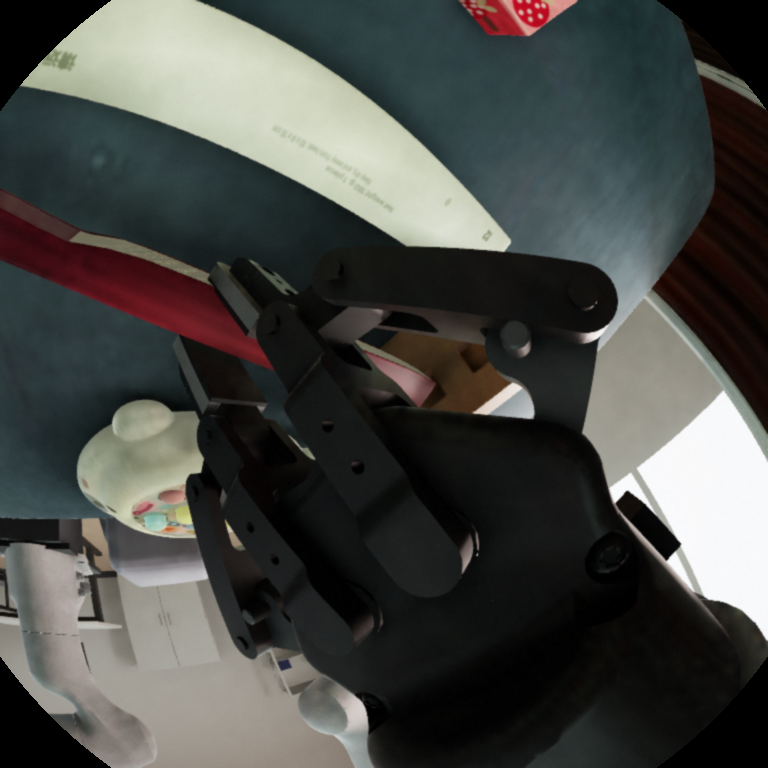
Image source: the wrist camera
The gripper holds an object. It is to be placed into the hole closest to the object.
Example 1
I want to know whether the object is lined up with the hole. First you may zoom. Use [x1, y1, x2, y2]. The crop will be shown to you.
[370, 360, 480, 470]
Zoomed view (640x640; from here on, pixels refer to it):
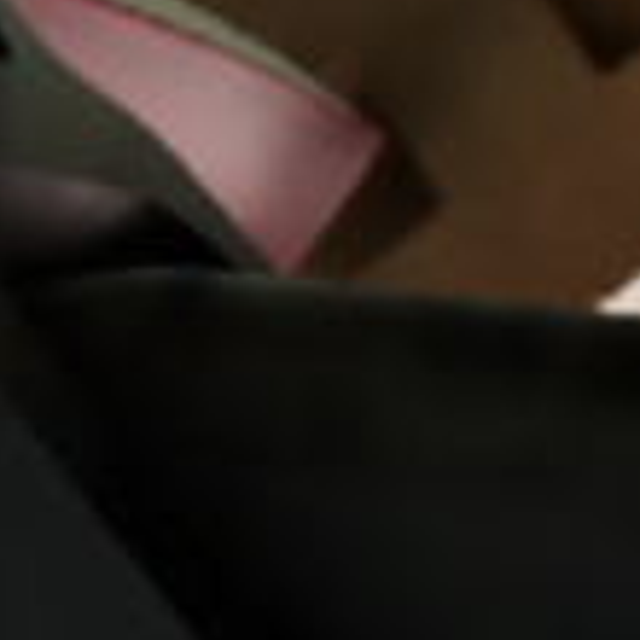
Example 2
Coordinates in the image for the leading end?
(249, 209)
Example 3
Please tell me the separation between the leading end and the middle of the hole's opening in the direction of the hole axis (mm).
10 mm
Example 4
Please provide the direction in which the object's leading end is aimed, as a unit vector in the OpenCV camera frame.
[0.55, 0.23, 0.80]
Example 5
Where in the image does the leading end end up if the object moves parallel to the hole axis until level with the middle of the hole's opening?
(292, 228)
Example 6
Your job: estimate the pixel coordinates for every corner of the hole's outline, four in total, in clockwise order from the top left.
(118, 235), (346, 49), (445, 206), (200, 393)
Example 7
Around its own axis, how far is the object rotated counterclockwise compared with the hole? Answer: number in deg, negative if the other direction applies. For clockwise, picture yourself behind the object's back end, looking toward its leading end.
18
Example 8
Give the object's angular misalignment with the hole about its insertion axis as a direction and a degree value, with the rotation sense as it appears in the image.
anticlockwise 18 deg
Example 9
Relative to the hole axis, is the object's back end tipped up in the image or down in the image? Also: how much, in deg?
0°
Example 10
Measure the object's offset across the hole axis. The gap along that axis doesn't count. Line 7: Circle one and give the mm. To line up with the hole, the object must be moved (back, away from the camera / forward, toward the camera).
Back, away from the camera, 3 mm
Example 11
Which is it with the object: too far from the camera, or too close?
Too close to the camera, 3 mm.
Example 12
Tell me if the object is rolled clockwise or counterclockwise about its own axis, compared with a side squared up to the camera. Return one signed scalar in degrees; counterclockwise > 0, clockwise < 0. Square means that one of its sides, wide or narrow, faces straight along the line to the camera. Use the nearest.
-15
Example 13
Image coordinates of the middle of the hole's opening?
(274, 221)
